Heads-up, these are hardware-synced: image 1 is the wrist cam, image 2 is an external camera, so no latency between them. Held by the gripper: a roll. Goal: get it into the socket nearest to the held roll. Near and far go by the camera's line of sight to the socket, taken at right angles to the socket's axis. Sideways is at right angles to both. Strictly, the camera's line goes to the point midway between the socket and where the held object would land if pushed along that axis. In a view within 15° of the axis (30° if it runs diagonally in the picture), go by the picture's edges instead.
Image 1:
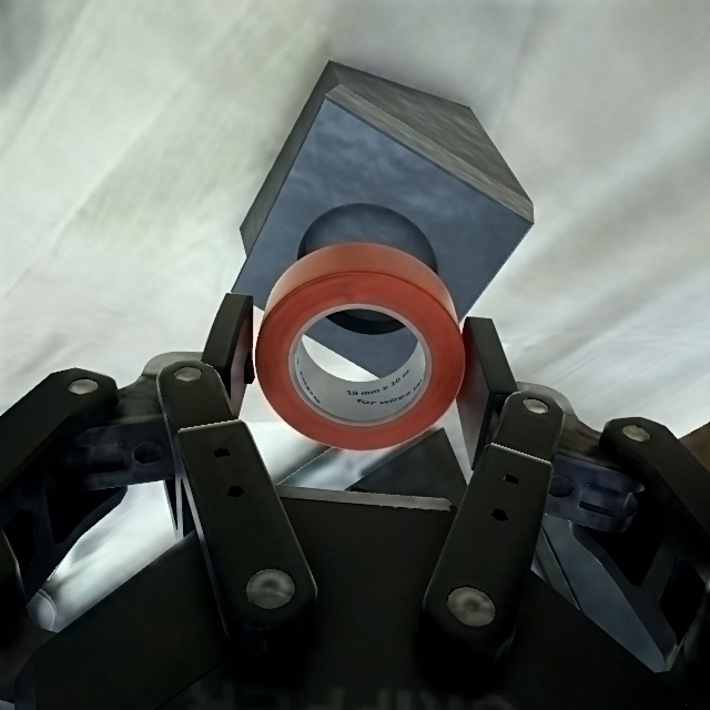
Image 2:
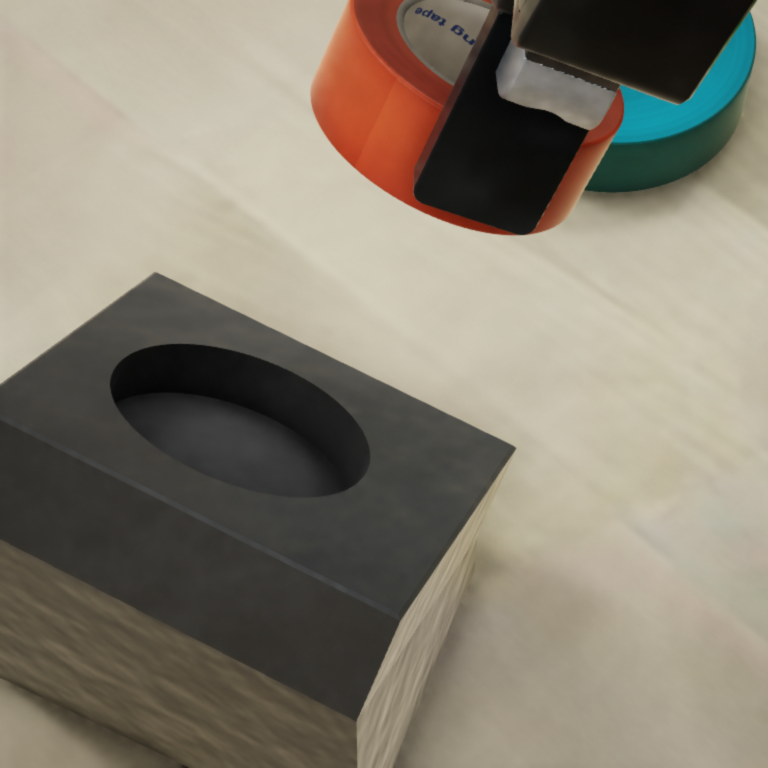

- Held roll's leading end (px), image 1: [359, 330]
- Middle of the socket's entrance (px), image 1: [365, 271]
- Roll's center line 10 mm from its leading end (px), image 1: [359, 348]
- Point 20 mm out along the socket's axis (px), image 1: [354, 294]
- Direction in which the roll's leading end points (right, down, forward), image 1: [0.01, -0.50, 0.87]
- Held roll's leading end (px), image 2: [446, 140]
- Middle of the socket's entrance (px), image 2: [243, 416]
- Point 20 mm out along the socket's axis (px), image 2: [275, 330]
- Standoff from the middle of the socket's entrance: 70.6 mm
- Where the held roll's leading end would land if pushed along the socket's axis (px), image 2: [316, 464]
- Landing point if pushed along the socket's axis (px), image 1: [398, 239]
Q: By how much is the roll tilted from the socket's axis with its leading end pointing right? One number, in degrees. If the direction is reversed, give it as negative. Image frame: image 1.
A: -10
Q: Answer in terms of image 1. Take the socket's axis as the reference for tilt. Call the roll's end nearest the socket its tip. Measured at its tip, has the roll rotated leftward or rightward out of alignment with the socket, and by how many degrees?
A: Leftward, 10°
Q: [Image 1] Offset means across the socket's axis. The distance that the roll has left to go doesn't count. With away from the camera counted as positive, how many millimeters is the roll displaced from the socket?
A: -17.3 mm
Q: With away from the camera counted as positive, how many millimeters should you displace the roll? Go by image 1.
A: 17.3 mm
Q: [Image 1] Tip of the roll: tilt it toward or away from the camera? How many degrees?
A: Toward, 5°
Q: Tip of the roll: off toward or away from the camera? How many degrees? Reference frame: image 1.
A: Away, 5°
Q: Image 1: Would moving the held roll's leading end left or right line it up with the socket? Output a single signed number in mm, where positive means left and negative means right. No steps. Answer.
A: 6.2
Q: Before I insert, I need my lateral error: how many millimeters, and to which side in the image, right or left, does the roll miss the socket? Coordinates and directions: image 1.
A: 6.2 mm, right
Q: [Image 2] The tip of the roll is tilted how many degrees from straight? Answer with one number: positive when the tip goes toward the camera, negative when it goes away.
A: -11°
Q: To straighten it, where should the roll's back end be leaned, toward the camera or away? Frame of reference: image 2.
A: It should be leaned away from the camera.
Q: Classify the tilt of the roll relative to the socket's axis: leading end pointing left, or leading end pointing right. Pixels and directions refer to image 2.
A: Left
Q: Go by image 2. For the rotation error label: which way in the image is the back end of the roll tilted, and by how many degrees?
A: Right, 4°
